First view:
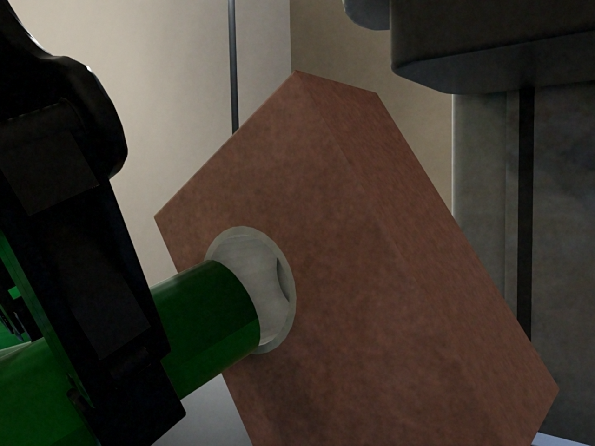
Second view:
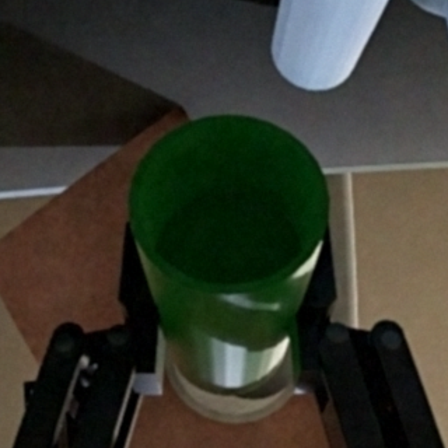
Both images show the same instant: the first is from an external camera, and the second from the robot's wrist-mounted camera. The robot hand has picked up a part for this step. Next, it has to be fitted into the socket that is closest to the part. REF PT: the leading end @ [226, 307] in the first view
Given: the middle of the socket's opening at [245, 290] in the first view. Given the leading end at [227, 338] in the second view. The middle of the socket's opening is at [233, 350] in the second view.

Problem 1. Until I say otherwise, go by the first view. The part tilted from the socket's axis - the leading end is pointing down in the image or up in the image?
up
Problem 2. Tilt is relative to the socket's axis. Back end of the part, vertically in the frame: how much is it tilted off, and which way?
12°, down
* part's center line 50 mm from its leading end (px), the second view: [228, 268]
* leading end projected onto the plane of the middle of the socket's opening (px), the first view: [246, 301]
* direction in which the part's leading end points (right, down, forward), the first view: [0.70, -0.34, 0.62]
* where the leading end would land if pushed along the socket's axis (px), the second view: [232, 337]
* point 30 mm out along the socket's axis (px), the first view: [165, 311]
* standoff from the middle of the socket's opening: 8.4 mm
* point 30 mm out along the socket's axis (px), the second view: [212, 355]
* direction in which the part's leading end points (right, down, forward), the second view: [0.02, 0.40, 0.92]
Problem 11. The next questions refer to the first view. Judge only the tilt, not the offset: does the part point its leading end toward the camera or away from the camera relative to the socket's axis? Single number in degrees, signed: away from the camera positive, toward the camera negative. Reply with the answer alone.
-15
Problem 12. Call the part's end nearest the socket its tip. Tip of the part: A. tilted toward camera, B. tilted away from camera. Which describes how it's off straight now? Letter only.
A
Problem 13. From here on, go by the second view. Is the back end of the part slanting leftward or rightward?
It slants rightward.
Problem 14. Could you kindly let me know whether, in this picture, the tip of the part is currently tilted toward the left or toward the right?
The tip is tilted toward the left.
